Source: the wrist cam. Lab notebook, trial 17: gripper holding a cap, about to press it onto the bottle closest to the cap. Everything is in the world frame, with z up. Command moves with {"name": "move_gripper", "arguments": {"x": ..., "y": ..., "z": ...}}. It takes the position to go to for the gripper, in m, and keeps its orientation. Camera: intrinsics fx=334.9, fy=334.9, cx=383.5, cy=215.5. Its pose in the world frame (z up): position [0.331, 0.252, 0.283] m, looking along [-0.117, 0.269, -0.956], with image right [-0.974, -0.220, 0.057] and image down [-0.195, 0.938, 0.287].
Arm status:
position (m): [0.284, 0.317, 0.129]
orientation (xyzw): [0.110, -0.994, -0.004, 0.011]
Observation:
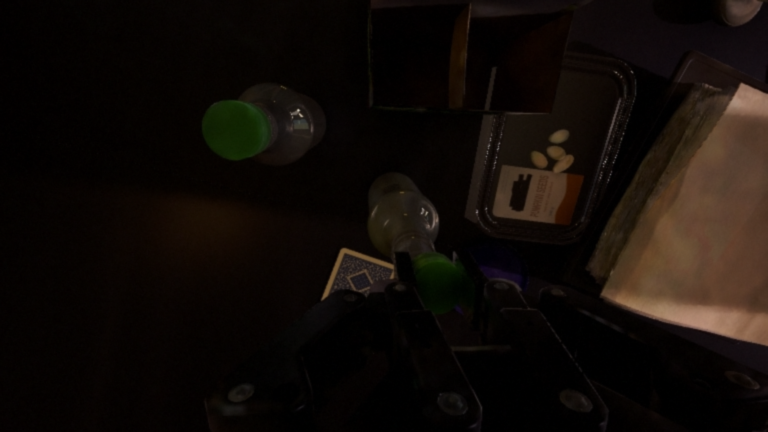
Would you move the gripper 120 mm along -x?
{"name": "move_gripper", "arguments": {"x": 0.164, "y": 0.317, "z": 0.129}}
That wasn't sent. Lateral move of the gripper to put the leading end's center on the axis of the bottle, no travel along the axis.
{"name": "move_gripper", "arguments": {"x": 0.290, "y": 0.316, "z": 0.129}}
